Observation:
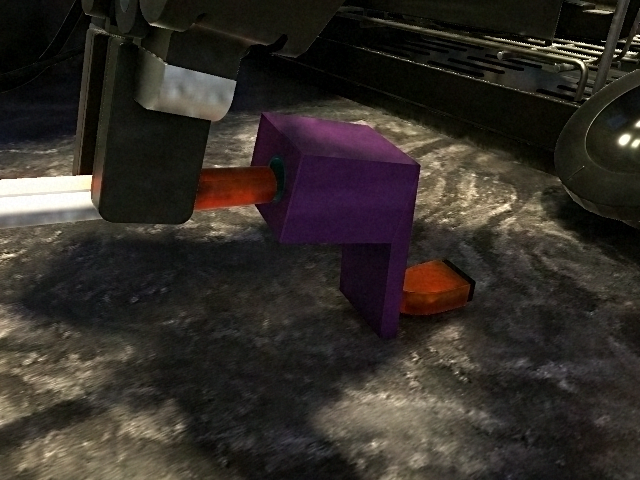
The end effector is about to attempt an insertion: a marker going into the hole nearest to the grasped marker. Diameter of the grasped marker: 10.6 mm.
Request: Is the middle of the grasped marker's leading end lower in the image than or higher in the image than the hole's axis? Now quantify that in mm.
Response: lower, 1.6 mm
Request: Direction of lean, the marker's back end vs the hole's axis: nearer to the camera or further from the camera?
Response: nearer
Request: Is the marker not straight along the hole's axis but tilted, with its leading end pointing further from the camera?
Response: yes
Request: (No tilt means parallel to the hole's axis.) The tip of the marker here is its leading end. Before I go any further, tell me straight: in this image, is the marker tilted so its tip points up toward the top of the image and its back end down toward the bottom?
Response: Yes
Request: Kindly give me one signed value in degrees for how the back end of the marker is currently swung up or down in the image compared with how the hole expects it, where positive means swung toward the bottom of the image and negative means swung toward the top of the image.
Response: +6.4°
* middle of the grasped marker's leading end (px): x=267, y=184
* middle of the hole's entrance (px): x=275, y=179
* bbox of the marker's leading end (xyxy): [257, 165, 277, 202]
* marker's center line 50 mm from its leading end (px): x=73, y=198
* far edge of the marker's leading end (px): x=258, y=183
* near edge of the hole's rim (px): x=284, y=179
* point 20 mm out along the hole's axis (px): x=204, y=174
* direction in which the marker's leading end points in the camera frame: [0.80, -0.13, 0.59]
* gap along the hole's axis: 2.0 mm
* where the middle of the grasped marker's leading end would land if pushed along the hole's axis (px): x=273, y=184
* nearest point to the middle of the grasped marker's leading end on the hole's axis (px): x=268, y=178
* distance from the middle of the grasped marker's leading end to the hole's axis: 1.8 mm
